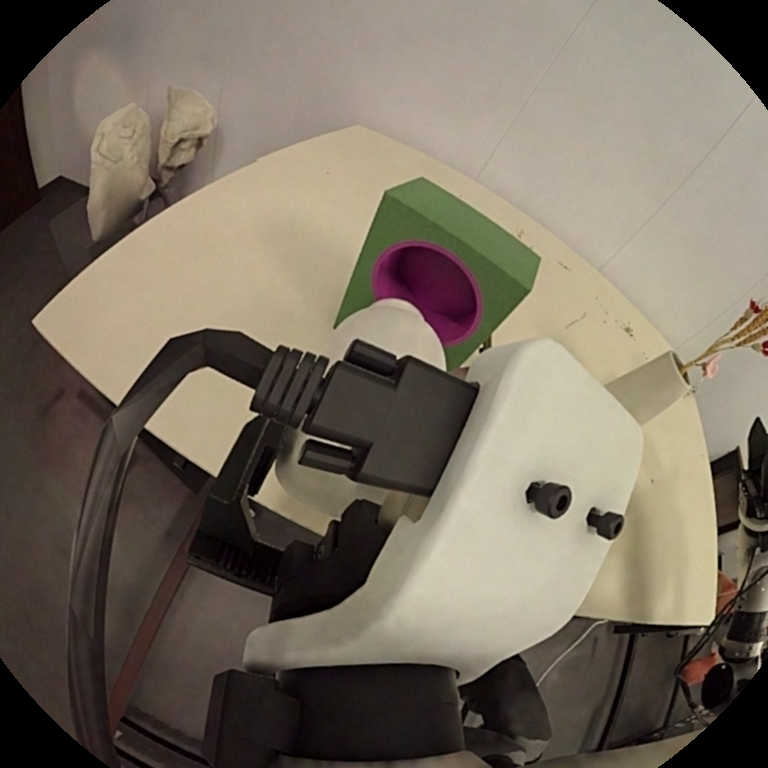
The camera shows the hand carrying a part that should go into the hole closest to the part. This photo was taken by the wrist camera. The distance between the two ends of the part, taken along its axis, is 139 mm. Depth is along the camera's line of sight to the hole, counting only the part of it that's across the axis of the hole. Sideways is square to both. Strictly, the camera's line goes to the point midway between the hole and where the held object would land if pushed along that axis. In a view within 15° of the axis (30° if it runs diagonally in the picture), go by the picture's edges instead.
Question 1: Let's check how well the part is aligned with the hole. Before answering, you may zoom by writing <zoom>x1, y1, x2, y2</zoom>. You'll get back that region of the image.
<zoom>160, 190, 520, 550</zoom>
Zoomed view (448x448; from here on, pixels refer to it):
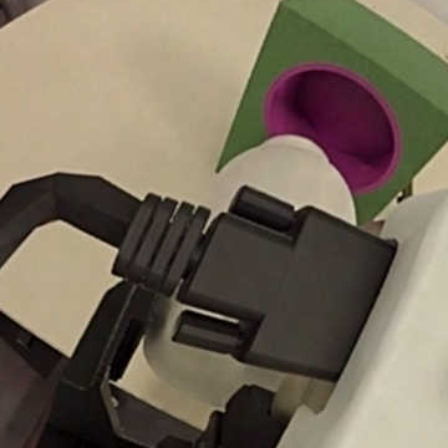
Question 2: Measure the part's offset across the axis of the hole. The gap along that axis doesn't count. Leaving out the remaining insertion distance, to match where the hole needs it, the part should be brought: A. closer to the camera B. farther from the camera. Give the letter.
A
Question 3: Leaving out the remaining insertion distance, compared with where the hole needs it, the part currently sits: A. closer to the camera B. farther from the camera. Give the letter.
B
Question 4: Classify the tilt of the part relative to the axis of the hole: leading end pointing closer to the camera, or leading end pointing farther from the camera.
farther
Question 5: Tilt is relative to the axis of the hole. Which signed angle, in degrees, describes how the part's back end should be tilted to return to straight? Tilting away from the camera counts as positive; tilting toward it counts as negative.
+12.7°
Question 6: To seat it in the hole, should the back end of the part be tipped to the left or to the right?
left
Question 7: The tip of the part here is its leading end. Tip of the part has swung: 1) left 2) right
1
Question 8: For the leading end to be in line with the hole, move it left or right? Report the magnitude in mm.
right, 3.3 mm
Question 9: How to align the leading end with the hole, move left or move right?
right
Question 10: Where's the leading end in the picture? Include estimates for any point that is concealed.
(291, 167)
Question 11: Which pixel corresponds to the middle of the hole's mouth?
(328, 133)
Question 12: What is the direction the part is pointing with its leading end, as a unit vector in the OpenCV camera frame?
[0.16, -0.70, 0.69]
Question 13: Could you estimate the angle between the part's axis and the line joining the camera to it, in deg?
35.4°
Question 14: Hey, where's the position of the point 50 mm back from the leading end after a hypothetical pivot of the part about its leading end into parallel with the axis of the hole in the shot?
(246, 218)
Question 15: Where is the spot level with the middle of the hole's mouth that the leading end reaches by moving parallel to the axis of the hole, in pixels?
(298, 159)
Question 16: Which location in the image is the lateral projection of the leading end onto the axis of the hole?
(321, 141)
